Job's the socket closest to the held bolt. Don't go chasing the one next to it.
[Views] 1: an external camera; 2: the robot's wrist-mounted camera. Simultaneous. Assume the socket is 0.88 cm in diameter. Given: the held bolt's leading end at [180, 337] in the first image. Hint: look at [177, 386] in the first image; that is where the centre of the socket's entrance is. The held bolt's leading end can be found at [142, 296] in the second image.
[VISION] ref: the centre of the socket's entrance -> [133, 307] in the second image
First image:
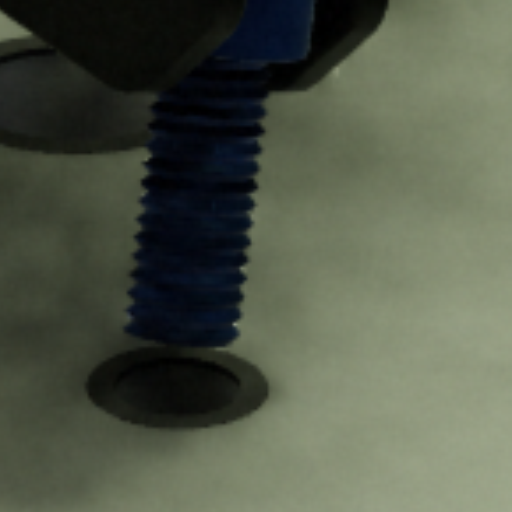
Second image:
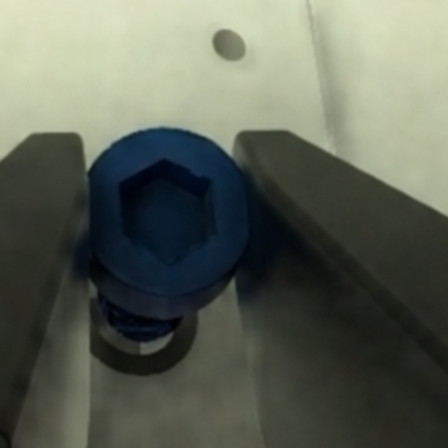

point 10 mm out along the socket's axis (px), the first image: [179, 257]
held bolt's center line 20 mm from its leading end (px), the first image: [215, 52]
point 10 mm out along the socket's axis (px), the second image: [174, 268]
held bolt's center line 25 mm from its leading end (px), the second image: [163, 220]
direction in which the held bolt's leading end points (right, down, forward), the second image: [0.01, 0.41, 0.91]
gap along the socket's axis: 3.5 mm
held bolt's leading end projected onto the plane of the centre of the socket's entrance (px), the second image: [128, 309]
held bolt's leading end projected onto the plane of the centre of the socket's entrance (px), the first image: [179, 382]
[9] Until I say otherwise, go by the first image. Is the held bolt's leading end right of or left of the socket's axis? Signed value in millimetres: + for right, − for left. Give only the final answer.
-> 0.1
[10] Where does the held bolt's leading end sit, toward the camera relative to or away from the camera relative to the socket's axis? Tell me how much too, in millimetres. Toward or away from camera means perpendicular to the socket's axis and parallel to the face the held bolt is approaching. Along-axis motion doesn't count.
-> away, 0.6 mm
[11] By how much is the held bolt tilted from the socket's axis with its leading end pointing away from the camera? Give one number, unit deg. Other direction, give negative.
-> -18
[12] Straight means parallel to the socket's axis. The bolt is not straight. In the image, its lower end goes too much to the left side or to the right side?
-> left
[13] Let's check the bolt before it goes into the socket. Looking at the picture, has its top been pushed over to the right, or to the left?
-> Right
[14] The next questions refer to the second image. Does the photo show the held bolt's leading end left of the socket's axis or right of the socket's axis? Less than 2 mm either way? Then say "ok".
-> ok
